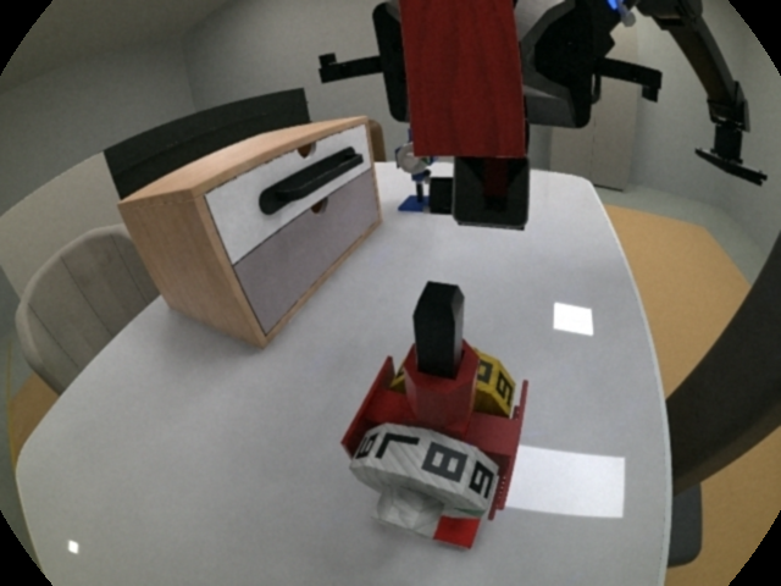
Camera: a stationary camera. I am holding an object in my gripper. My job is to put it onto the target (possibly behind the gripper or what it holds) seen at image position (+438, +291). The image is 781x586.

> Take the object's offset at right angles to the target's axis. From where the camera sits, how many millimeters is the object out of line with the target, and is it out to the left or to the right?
10.2 mm, to the right
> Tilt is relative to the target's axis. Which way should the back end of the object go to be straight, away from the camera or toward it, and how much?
Toward the camera, 10 degrees.
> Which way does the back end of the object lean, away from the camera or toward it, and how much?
Away from the camera, 10 degrees.
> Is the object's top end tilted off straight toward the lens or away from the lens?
Away from the lens, 10 degrees.
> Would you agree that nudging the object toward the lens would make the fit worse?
No
